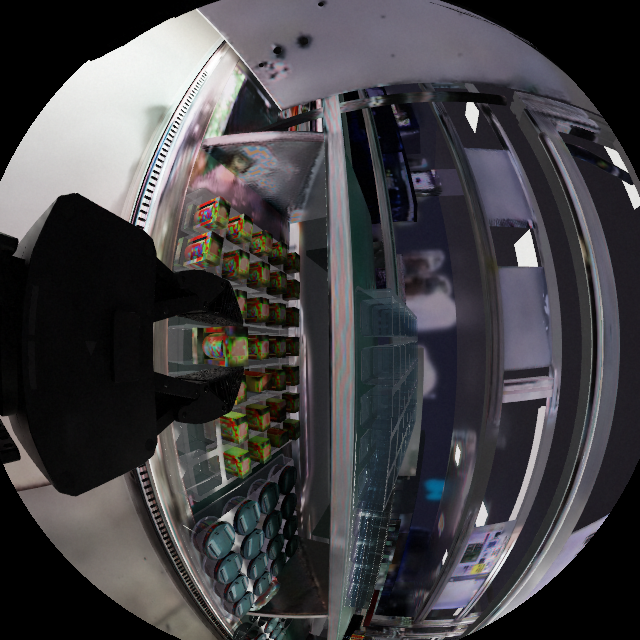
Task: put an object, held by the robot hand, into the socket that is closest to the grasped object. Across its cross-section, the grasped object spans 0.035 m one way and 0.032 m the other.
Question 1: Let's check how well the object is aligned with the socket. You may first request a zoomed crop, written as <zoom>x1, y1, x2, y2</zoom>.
<zoom>140, 270, 280, 410</zoom>
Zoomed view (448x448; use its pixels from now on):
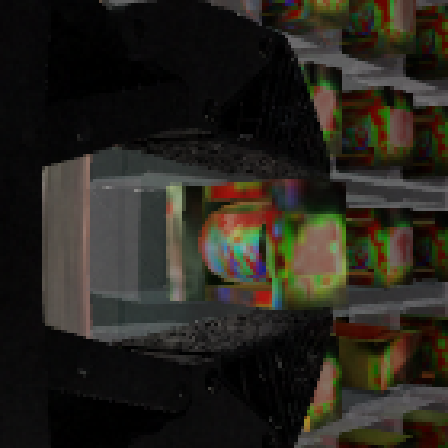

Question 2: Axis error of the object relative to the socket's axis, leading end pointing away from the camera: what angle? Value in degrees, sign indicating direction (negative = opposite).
11

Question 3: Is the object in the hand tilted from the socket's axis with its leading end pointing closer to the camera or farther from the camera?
farther

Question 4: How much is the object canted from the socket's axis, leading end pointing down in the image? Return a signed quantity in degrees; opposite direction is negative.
0

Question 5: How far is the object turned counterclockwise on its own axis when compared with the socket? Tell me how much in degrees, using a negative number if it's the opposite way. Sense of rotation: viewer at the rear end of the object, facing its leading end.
2

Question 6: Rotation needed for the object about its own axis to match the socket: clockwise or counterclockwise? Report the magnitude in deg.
clockwise, 2°

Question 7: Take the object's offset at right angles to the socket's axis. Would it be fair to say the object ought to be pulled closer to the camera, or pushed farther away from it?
pushed

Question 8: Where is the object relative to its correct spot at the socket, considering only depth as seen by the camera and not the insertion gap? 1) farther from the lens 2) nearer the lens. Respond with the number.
2
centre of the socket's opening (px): (188, 240)
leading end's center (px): (209, 241)
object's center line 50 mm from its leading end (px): (311, 244)
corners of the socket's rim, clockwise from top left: (141, 170), (233, 181), (232, 301), (139, 306)
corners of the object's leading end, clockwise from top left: (165, 196), (250, 200), (251, 283), (166, 287)
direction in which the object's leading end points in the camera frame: [-0.86, 0.06, 0.51]
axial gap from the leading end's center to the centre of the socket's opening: 15.7 mm
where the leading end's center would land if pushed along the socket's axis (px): (177, 240)
